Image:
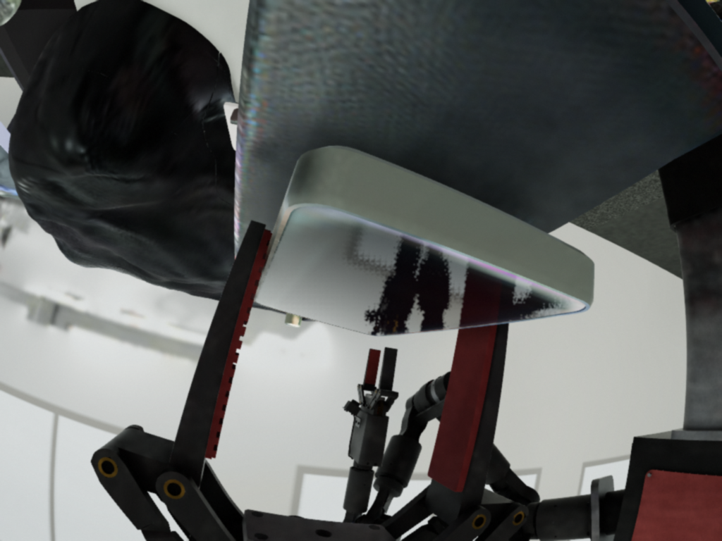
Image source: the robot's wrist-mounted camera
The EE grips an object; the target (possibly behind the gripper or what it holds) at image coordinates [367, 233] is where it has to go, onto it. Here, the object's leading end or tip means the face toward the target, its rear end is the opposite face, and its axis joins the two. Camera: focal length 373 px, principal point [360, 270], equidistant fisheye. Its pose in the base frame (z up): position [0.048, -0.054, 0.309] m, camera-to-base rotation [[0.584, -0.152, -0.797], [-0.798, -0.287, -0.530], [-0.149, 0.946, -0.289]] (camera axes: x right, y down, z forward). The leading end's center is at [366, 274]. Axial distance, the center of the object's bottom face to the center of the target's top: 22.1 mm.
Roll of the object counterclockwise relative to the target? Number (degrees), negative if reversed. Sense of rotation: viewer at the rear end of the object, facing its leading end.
-1

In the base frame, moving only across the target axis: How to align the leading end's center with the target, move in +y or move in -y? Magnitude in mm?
-y, 4.7 mm

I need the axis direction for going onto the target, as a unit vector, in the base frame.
[0.00, 0.00, -1.00]

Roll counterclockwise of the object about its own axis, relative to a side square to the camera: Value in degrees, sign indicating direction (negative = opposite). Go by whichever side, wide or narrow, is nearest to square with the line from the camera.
-16

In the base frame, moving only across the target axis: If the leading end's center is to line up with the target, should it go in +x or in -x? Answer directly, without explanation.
-x

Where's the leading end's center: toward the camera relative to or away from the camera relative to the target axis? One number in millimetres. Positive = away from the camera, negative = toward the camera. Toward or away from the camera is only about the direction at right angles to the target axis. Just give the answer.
-11.6

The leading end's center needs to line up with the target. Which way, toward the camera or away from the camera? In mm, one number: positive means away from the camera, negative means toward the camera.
11.6

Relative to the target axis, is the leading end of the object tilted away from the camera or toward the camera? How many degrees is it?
Toward, 1°

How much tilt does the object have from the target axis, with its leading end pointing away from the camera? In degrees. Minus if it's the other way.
-1

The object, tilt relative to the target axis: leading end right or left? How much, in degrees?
Right, 4°

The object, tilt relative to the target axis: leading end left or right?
Right

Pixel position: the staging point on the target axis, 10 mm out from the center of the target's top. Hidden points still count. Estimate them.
[364, 254]

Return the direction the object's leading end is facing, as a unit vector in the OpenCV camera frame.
[0.22, -0.94, 0.27]

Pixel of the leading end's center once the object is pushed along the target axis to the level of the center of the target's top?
[374, 224]

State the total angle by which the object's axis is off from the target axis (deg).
4°
